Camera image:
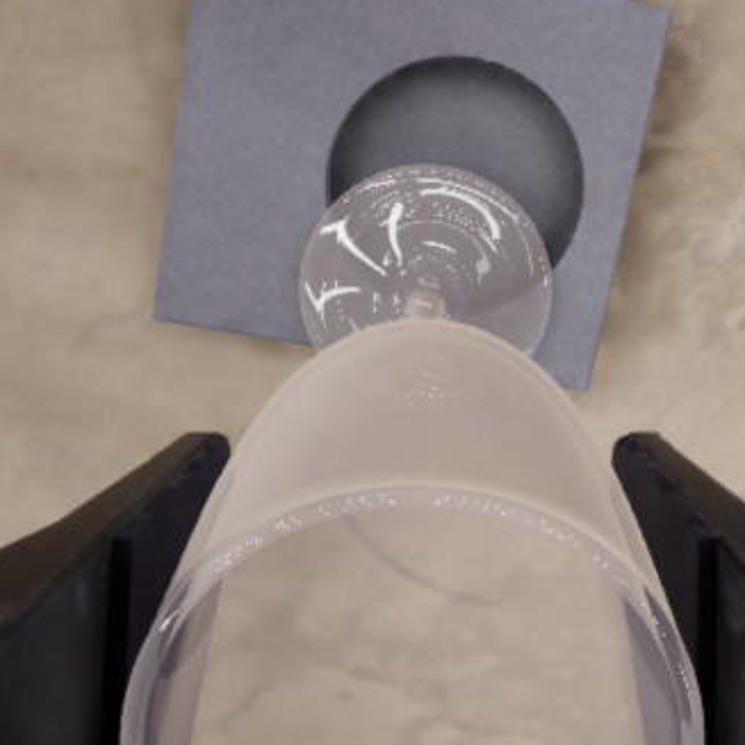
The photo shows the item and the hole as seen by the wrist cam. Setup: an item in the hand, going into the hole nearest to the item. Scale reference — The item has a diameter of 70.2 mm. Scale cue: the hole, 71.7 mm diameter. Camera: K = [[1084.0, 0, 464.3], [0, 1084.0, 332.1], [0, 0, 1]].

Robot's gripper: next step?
Move the item 8.2 mm right and 27.8 mm up in the image. Then slide it straight in.
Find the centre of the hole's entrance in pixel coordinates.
(455, 189)
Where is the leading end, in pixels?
(426, 290)
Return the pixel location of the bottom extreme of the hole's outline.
(455, 315)
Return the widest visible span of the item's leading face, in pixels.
250 px
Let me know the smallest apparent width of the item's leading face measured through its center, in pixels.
243 px
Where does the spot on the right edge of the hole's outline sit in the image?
(584, 188)
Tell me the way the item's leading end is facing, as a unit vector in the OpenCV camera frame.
[-0.02, -0.24, 0.97]
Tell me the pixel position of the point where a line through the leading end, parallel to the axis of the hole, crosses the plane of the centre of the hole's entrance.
(426, 288)
